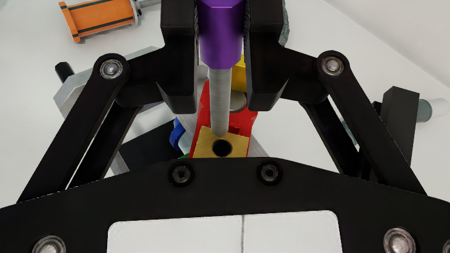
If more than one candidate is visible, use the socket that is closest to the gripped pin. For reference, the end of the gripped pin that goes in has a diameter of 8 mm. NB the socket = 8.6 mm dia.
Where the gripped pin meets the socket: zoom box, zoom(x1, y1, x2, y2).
zoom(150, 80, 250, 180)
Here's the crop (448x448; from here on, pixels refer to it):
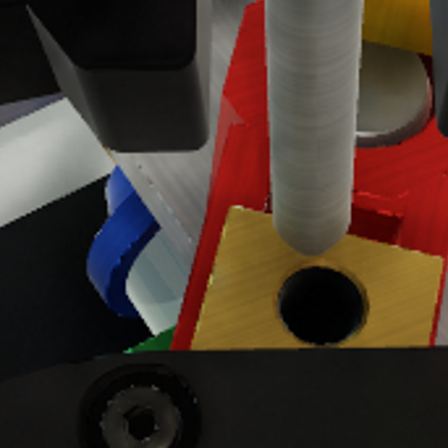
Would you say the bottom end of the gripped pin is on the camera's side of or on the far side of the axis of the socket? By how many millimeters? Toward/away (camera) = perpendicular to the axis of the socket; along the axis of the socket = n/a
5 mm to the far side
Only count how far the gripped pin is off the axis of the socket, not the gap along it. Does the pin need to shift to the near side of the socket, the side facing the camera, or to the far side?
near
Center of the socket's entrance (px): (321,304)
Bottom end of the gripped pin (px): (311,235)
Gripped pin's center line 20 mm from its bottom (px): (312,129)
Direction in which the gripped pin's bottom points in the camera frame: [-0.02, 0.51, 0.86]
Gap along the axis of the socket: 4 mm
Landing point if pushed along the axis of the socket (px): (306,252)
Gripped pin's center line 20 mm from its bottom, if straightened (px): (339,132)
